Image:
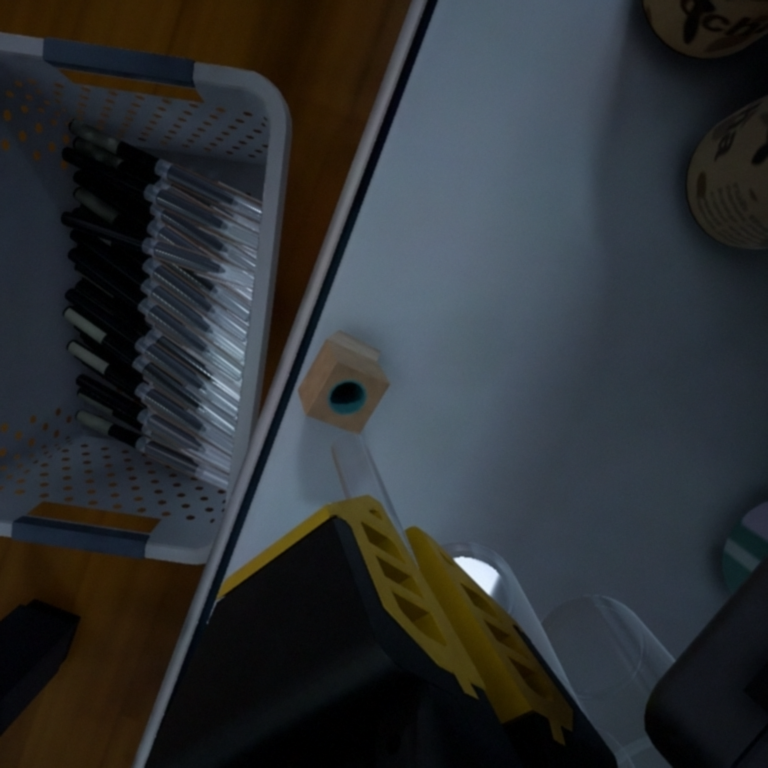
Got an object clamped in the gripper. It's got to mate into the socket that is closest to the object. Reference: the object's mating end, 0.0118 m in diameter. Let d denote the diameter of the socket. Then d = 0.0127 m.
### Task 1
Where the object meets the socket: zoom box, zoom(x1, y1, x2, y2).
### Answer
zoom(250, 320, 430, 500)
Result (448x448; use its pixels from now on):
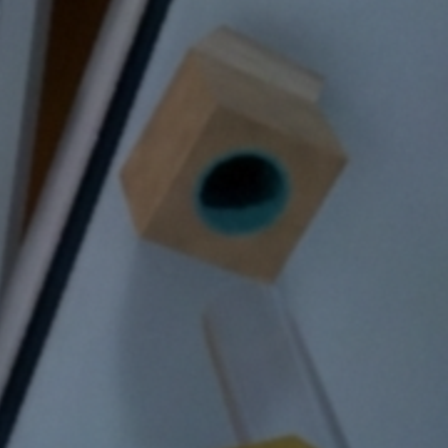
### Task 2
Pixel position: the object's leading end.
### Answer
[243, 311]
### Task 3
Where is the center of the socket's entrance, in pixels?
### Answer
[242, 193]
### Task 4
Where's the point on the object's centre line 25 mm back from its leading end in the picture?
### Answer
[283, 417]
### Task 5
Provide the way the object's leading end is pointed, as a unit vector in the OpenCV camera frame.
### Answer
[-0.23, -0.40, 0.89]
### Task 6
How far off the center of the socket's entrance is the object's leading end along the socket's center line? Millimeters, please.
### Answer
26.6 mm
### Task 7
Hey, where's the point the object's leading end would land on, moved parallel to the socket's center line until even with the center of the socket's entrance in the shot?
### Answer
[205, 212]
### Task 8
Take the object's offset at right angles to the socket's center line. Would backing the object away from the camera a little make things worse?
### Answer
Yes
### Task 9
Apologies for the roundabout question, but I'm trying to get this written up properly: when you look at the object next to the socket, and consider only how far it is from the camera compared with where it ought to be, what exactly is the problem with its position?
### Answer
It's too far from the camera
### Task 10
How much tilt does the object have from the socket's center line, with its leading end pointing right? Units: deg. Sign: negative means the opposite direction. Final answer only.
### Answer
0
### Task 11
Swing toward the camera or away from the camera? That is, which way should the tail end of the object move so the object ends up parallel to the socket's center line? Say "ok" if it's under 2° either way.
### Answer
away
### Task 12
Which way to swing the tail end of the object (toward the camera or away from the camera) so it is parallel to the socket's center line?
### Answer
away
